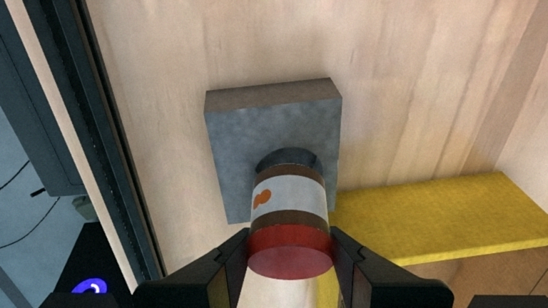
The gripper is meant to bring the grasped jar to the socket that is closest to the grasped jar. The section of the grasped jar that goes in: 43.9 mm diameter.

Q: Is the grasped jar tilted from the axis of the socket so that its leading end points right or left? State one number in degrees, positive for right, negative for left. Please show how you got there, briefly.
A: Leading end at (288, 183)
50 mm back along its center line: (289, 261)
If it were straight, that would be at (303, 249)
The difference has a component of 16.4 px left
At about 1.94 px/mm, that's 16.4 / 1.94 = 8.5 mm
Its tail end leans asin(8.5 / 50) = 10° that way, so its leading end points right
So: 10
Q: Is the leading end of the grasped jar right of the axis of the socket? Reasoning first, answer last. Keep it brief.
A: Leading end at (288, 183), socket at (288, 175)
Gap along the axis ≈ 7.8 mm
Pushed straight in, it lands at (286, 175)
Its miss has a component of 1.6 px left
Scale that way ≈ 1.56 px/mm
Offset = 1.6 / 1.56 = 1.0 mm
So: No
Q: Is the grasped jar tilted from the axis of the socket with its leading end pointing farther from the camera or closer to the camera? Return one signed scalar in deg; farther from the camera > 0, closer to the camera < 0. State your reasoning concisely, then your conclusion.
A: If it were straight, the grasped jar would be seen about 42° from end-on
It's seen about 54° from end-on
Its tail end leans 54 - 42 = 12° farther from the camera, so its leading end points closer to the camera
So: -12
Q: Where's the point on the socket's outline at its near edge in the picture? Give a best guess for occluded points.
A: (282, 147)
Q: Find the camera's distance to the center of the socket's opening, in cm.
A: 21.3 cm
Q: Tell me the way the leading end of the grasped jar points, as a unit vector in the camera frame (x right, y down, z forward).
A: [0.02, -0.76, 0.65]
